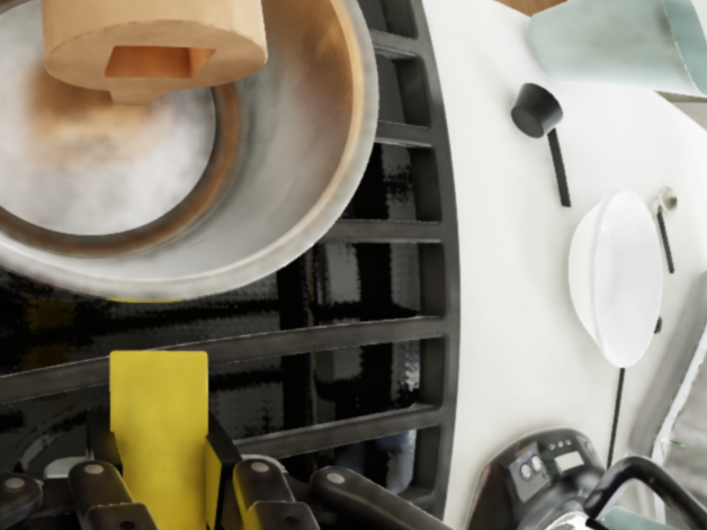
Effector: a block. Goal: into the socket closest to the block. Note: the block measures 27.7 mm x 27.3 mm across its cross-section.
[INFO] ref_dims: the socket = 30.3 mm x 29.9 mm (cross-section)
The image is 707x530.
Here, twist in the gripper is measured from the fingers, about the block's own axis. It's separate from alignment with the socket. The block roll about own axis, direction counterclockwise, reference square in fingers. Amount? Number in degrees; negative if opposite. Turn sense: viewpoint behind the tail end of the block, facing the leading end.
+6
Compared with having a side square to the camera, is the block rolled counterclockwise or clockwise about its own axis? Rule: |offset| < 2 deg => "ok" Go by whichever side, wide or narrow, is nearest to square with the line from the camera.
Clockwise
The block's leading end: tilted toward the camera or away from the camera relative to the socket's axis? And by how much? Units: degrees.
17 deg away
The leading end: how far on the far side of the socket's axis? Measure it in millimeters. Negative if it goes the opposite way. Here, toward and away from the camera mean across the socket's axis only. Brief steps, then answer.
Leading end at (155,356), socket at (156,63)
Gap along the axis ≈ 93.7 mm
Pushed straight in, it lands at (137,52)
Its miss has a component of 11.9 px toward the camera
Scale that way ≈ 1.07 px/mm
Offset = 11.9 / 1.07 = 11.1 mm
So: -11.1
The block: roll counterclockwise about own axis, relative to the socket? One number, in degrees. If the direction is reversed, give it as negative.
+7
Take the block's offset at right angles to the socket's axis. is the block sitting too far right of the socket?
no
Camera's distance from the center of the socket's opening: 18.9 cm
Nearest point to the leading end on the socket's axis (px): (173,350)
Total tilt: 17 deg
